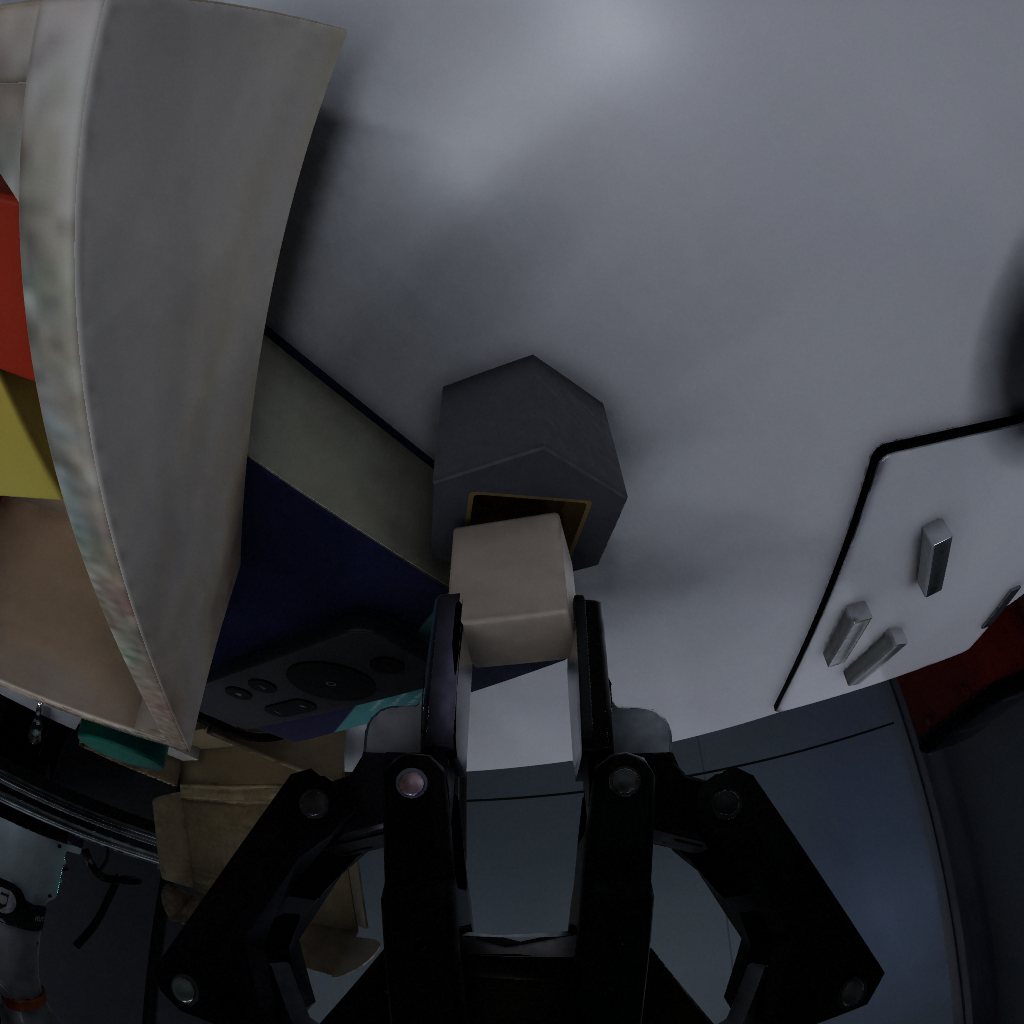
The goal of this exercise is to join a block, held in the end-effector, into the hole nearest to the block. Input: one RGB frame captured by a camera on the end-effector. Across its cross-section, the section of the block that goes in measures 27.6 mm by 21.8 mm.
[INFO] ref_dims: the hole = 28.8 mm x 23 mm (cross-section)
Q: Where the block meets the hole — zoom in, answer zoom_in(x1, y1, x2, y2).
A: zoom_in(410, 410, 680, 680)
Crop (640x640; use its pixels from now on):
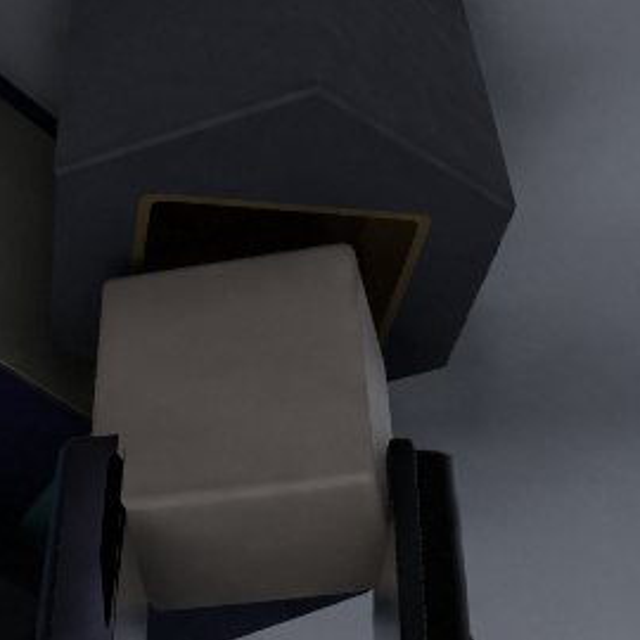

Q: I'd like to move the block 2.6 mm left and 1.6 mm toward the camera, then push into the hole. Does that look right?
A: Not yet. That move goes the wrong way. Swing the block's back end 3° right, pivoting on its leading end. Twist it 23° clockwise, as seen from its back end. Shift the block 2.6 mm right and 1.6 mm toward the camera. Then guide it straight in.

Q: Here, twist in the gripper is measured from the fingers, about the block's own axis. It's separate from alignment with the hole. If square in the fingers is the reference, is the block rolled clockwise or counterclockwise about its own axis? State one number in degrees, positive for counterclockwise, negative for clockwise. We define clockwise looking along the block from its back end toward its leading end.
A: +13

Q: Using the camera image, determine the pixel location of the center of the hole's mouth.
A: [269, 281]

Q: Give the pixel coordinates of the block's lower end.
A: [248, 322]

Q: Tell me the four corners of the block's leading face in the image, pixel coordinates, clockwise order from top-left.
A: [100, 276], [351, 236], [386, 363], [160, 394]

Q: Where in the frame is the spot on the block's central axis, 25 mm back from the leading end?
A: [244, 519]

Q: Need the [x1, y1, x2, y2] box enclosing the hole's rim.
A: [132, 199, 420, 351]

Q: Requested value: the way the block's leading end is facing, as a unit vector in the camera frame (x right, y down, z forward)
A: [0.02, -0.73, 0.68]

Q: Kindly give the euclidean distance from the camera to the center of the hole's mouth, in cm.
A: 14.0 cm

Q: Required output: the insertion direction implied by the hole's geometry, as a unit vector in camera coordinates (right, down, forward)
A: [-0.03, -0.74, 0.67]

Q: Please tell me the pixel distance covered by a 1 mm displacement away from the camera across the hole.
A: 5.8

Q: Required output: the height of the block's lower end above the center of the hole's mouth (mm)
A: 4.3 mm

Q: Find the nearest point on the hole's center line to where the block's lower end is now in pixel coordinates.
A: [271, 311]

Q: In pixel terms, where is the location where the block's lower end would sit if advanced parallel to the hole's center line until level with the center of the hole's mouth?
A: [247, 291]

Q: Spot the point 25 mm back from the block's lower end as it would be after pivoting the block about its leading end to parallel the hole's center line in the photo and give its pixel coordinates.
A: [258, 521]
